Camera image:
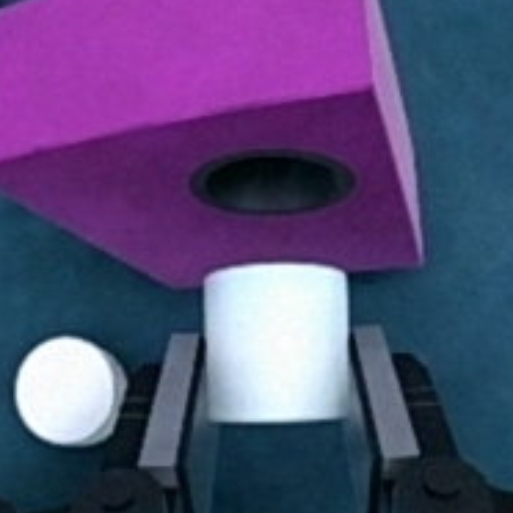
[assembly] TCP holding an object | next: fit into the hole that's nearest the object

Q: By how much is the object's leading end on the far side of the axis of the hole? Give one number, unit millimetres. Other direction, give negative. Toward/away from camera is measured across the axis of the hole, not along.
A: -1.6

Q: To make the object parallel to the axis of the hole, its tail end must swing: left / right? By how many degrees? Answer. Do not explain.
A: 0°

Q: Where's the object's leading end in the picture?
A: [275, 278]

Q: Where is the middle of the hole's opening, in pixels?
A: [272, 186]

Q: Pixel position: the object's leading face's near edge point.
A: [275, 263]

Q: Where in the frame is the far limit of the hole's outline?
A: [272, 210]

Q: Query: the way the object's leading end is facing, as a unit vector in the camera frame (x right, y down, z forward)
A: [-0.03, -0.99, 0.17]

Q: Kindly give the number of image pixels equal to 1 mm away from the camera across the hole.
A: 2.1

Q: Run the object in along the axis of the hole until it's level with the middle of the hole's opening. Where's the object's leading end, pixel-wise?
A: [273, 182]

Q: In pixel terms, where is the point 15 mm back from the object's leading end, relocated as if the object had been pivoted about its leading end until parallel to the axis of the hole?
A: [276, 362]
